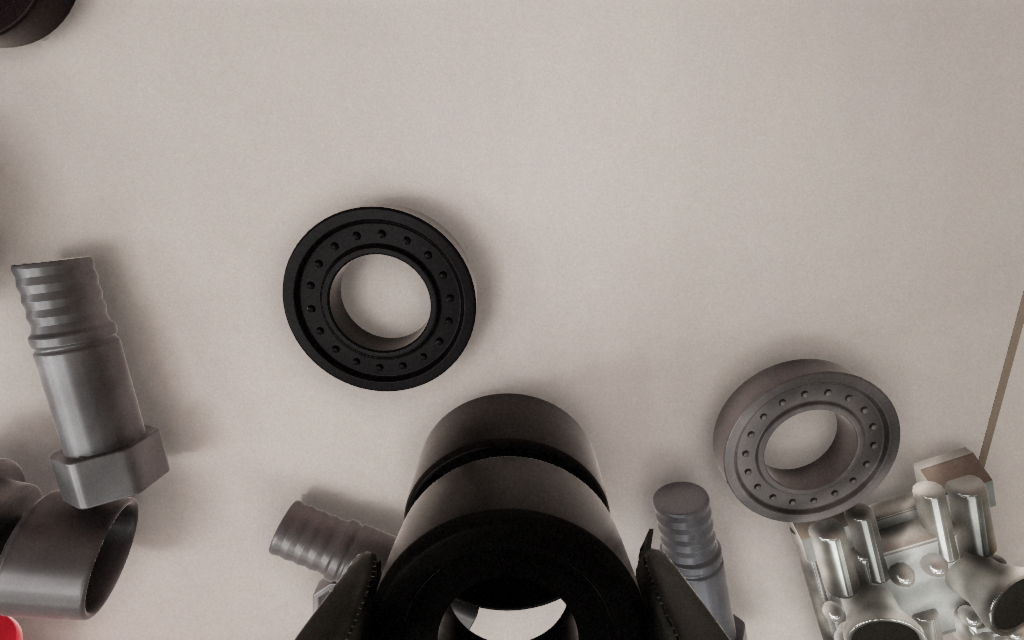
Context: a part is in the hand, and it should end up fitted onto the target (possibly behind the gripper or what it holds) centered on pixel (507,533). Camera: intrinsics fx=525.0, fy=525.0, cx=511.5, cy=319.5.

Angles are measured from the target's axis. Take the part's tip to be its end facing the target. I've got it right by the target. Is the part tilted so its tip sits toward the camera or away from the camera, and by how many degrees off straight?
Tip away from the camera, 11°

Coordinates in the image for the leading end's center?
[508, 561]

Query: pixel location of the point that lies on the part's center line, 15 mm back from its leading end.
[508, 612]

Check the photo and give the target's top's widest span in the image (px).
208 px

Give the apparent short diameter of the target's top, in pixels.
170 px

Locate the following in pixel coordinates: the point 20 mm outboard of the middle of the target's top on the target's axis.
[507, 612]

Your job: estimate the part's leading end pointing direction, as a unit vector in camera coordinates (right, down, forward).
[0.00, -0.14, 0.99]

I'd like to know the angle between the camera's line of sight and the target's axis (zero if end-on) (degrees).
41°

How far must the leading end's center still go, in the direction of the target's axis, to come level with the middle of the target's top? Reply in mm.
8.0 mm

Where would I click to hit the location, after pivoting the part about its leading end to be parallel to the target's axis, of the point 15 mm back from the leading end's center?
[508, 626]

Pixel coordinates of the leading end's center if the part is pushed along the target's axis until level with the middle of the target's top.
[509, 532]
